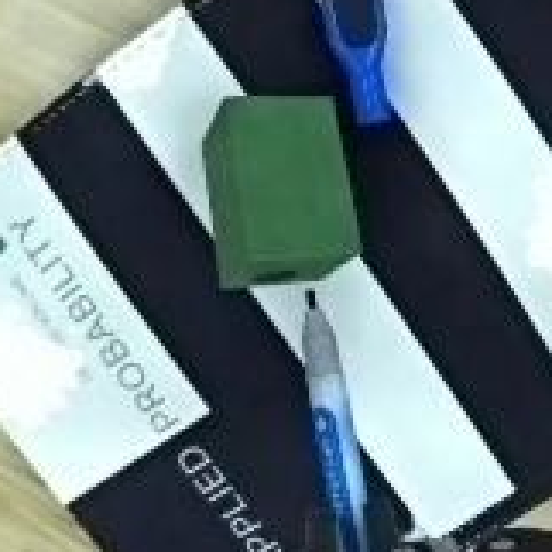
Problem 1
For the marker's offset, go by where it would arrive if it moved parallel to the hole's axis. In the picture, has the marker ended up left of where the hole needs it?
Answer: No

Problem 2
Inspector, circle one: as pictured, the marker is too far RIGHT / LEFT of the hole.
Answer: Right
